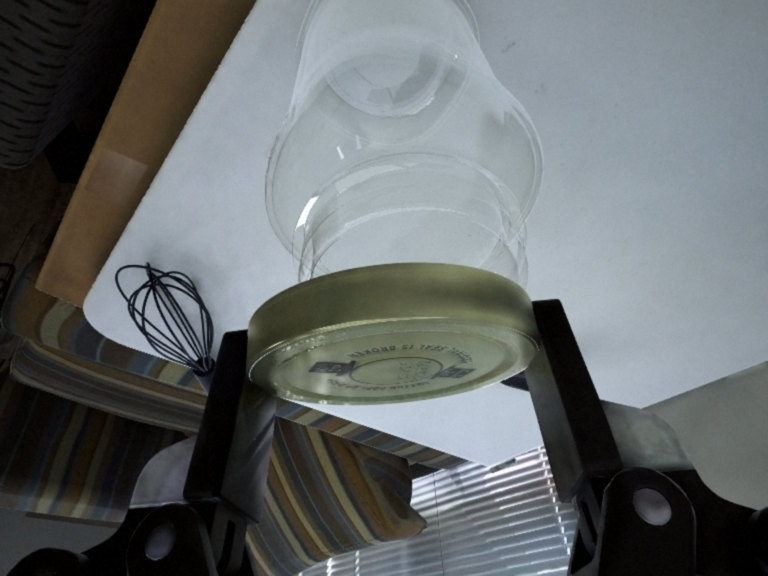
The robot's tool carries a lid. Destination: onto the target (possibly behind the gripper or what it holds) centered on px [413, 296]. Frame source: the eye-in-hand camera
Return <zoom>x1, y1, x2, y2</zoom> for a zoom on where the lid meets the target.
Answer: <zoom>130, 50, 600, 520</zoom>
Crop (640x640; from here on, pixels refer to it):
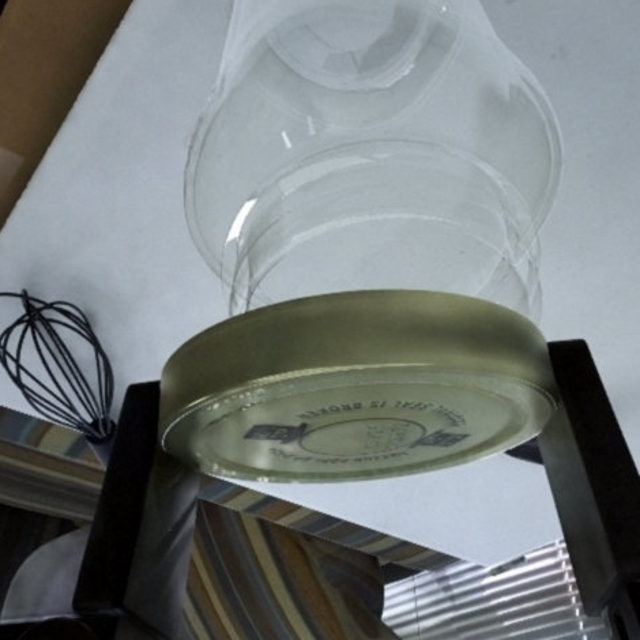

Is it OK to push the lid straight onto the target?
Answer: No. Tilt the lid's rear end 15° toward the viewer, pivoting on its leading end. Shift the lid 6.4 mm to the right. Then guide it straight on.
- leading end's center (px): [355, 382]
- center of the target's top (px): [385, 336]
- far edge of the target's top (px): [390, 420]
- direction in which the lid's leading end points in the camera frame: [-0.08, -0.89, 0.45]
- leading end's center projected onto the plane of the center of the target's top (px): [352, 338]
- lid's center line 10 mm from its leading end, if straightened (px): [358, 431]
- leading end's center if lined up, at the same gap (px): [391, 379]
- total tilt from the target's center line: 15°
